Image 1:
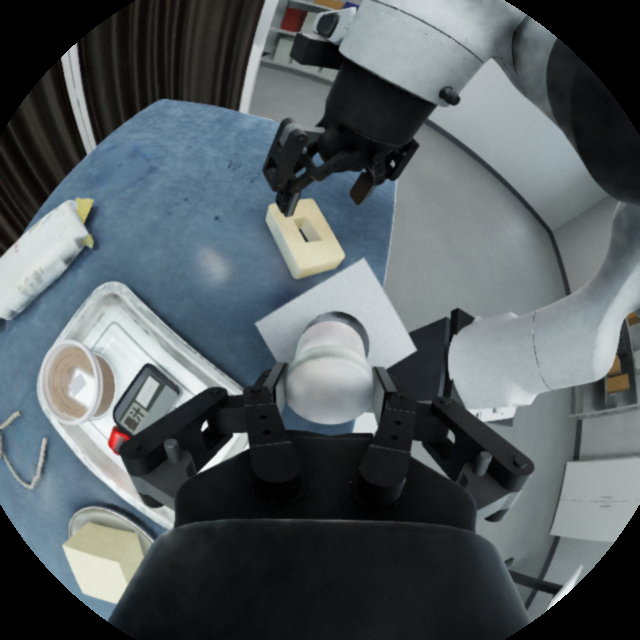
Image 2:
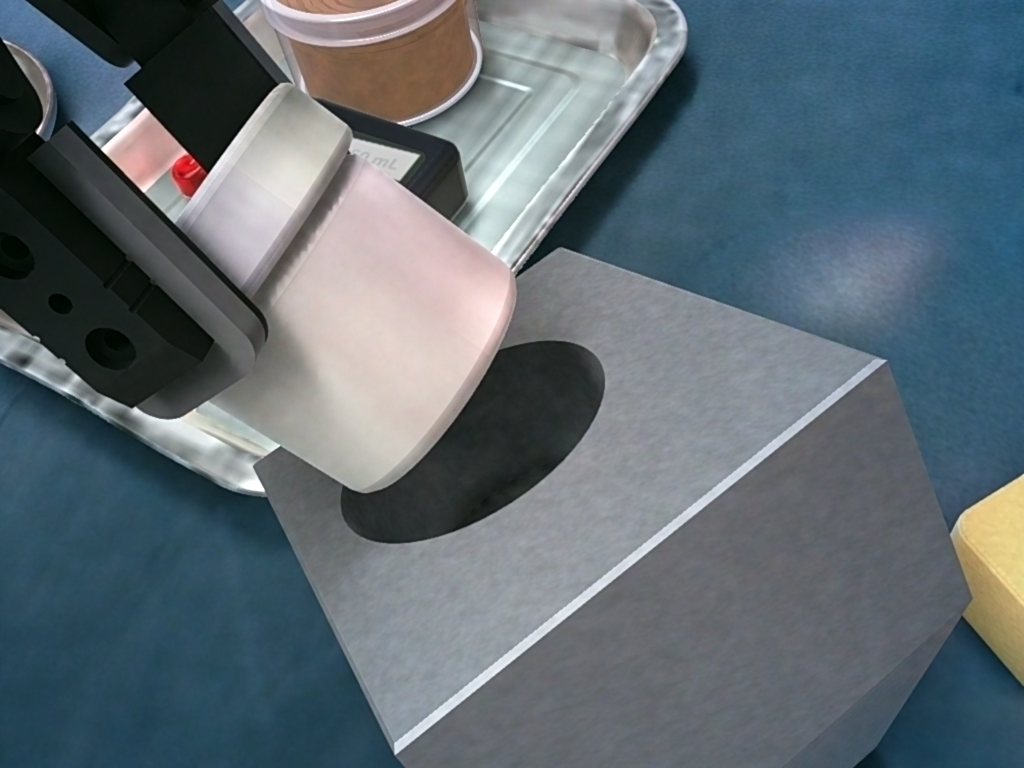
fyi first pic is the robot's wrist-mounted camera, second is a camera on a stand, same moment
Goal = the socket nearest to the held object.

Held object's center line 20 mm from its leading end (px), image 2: (344, 317)
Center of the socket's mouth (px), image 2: (468, 433)
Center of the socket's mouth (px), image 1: (334, 346)
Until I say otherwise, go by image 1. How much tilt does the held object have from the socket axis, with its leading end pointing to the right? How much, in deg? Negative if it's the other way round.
-1
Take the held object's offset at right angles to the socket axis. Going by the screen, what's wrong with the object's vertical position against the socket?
It's low
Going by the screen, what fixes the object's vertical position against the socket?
Bring it higher
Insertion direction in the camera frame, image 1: [0.07, -0.04, 1.00]
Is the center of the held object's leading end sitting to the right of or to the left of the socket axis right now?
Left
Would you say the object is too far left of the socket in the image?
Yes
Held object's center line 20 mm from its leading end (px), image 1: (330, 365)
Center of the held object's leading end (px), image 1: (330, 349)
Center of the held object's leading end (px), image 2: (438, 382)
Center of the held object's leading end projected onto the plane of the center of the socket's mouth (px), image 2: (466, 425)
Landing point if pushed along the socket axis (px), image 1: (331, 347)
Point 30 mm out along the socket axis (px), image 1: (334, 352)
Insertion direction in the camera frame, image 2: [0.46, 0.76, 0.46]
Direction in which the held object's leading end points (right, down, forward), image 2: [0.78, 0.54, 0.32]
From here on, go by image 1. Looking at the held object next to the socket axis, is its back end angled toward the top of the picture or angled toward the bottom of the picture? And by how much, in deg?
24° down
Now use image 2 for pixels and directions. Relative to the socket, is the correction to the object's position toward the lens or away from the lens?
Toward the lens
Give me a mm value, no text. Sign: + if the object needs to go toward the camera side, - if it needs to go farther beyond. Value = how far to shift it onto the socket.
3.0
